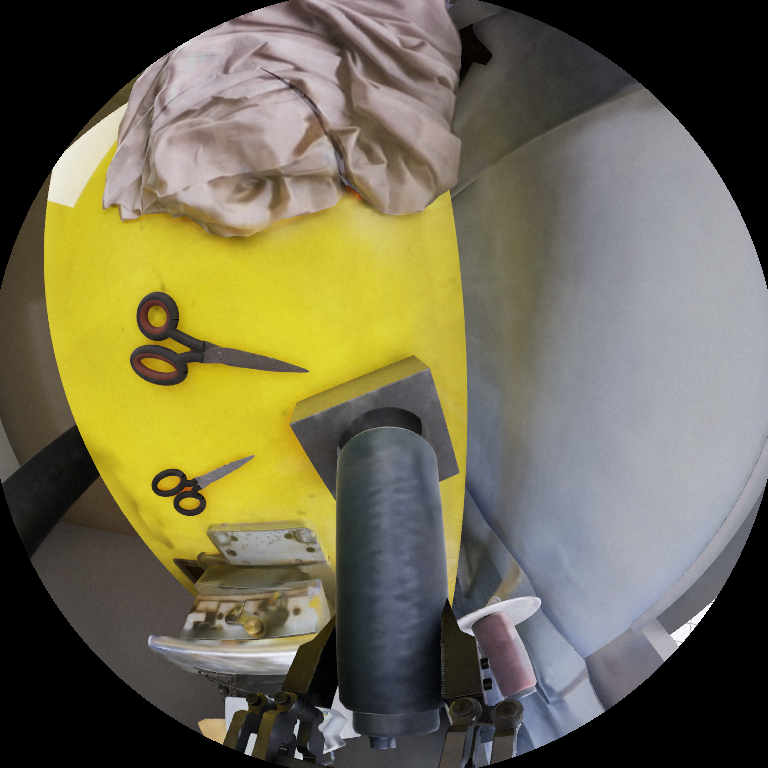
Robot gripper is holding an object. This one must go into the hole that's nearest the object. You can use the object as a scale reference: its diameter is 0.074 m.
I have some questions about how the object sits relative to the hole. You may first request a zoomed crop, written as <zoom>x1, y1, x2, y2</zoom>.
<zoom>180, 298, 650, 768</zoom>
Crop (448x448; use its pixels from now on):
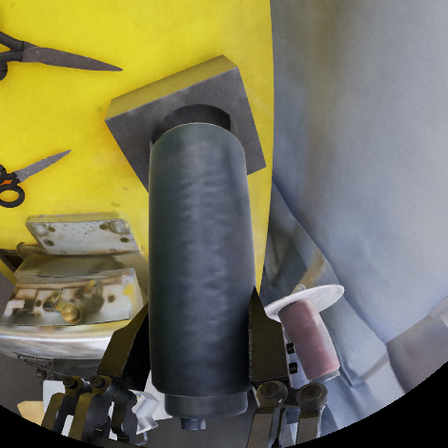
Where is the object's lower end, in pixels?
(197, 157)
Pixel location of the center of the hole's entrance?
(195, 146)
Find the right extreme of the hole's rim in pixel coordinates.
(239, 132)
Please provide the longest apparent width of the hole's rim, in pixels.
90
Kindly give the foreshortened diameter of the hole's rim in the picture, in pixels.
75
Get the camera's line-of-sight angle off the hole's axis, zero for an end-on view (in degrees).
34
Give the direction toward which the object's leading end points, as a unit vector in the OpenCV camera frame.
[-0.01, -0.47, 0.88]
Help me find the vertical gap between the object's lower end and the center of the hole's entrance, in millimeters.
16.1
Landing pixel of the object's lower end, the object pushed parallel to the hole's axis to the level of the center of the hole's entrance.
(194, 146)
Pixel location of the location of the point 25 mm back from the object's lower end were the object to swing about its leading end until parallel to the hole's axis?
(203, 176)
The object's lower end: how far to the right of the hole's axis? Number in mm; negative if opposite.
-1.4
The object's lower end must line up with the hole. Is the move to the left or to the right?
right
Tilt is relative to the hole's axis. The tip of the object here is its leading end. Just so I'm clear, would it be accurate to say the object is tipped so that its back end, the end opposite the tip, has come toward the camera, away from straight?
No
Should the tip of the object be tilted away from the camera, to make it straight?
Yes
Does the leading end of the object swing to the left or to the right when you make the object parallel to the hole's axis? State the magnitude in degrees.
10° left
